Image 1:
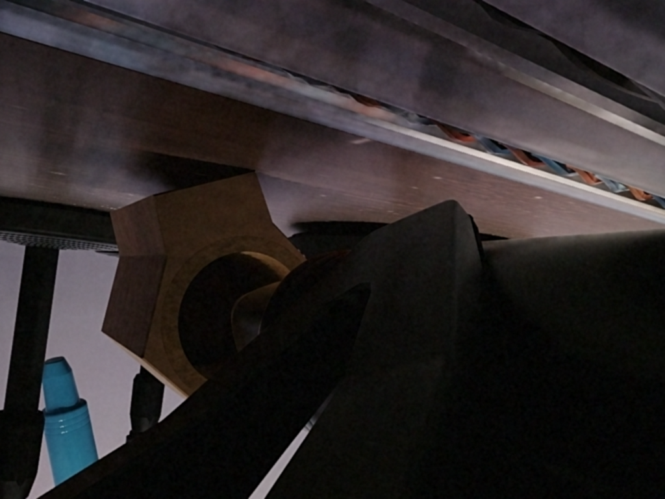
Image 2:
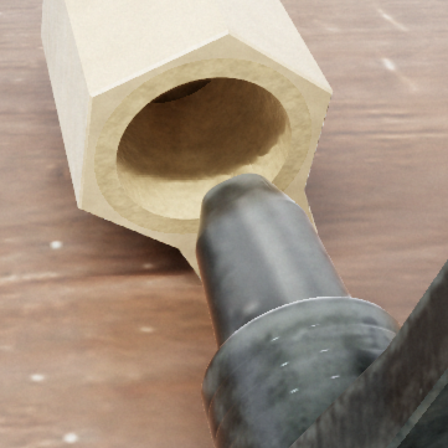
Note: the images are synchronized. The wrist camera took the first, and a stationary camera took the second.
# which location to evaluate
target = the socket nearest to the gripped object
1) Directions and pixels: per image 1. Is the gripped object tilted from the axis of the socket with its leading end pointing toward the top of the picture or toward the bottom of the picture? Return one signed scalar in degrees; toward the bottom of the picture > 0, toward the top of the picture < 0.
+1

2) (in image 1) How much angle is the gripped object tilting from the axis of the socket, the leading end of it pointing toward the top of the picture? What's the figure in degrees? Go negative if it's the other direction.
-1

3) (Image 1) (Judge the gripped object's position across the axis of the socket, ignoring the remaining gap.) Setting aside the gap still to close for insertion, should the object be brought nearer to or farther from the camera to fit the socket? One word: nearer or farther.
farther

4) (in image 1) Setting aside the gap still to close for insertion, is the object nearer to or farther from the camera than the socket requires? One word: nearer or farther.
nearer
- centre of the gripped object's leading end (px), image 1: [260, 325]
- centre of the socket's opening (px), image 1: [246, 319]
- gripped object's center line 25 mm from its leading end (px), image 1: [311, 336]
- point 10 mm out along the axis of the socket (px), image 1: [261, 323]
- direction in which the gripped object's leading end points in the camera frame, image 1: [-0.49, 0.03, 0.87]
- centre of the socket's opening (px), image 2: [205, 152]
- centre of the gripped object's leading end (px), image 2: [241, 206]
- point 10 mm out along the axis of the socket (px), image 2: [218, 186]
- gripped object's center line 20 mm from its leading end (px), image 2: [273, 289]
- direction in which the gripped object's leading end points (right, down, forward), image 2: [-0.23, -0.65, 0.73]
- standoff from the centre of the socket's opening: 16.2 mm
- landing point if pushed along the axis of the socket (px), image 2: [218, 150]
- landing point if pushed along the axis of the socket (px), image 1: [236, 319]
